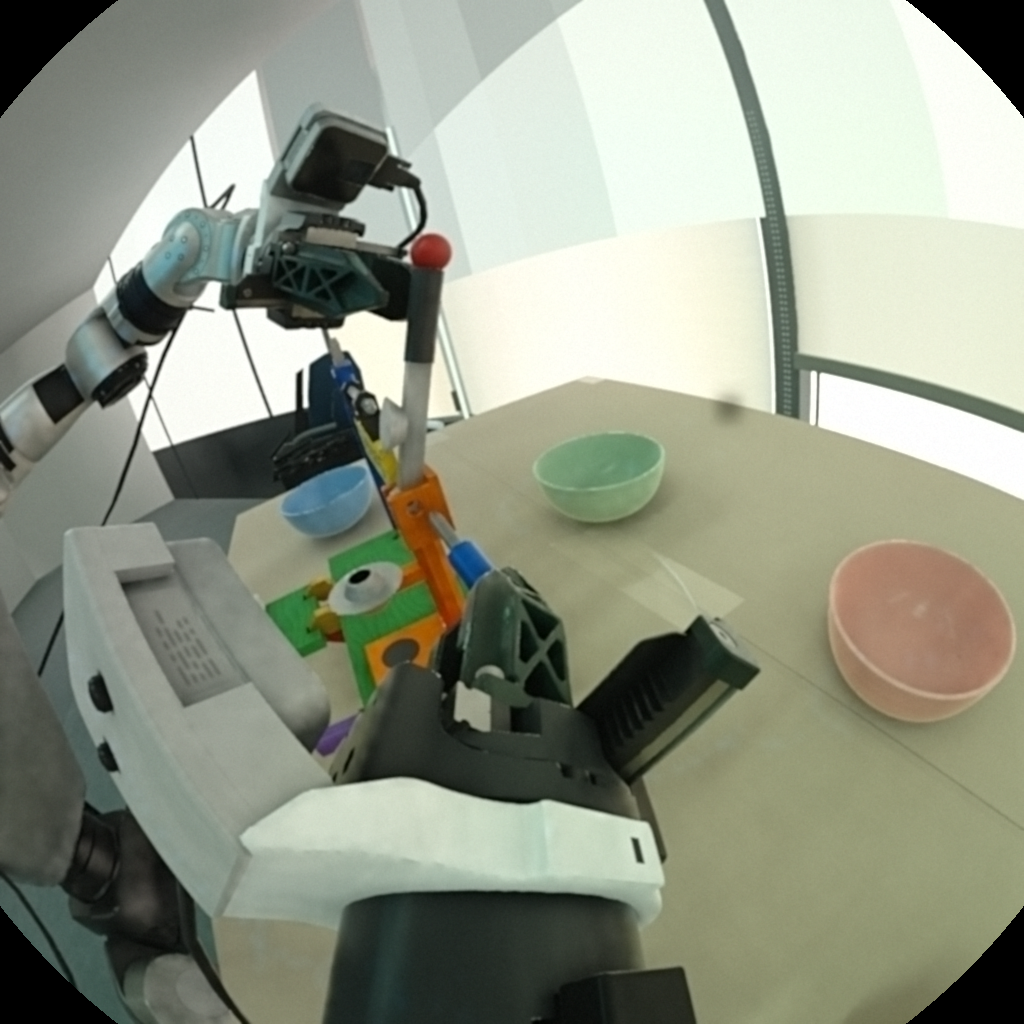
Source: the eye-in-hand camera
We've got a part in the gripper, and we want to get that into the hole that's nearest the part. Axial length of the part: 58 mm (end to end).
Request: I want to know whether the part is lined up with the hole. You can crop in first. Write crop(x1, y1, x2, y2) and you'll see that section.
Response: crop(370, 470, 470, 570)
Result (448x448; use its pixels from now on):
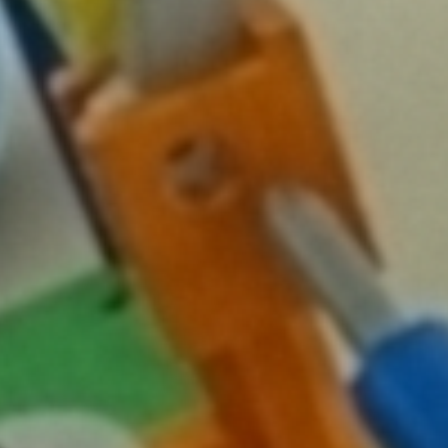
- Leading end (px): x=277, y=197
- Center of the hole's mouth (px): x=198, y=173
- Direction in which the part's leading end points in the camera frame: [-0.56, -0.60, 0.56]
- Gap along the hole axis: 3 mm
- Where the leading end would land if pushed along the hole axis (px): x=269, y=187
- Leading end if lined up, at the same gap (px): x=206, y=183
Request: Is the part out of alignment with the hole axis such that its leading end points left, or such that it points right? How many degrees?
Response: Left, 9°
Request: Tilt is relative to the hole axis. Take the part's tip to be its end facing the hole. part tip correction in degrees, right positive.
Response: 9
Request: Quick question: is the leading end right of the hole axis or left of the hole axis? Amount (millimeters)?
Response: Right, 7 mm
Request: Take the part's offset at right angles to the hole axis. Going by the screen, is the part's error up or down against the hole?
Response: The error is down on the screen.
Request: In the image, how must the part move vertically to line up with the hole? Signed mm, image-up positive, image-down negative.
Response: +3 mm
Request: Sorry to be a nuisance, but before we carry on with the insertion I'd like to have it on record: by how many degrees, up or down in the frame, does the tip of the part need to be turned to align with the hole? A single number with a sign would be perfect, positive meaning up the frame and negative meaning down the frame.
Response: -19°
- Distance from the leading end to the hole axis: 7 mm
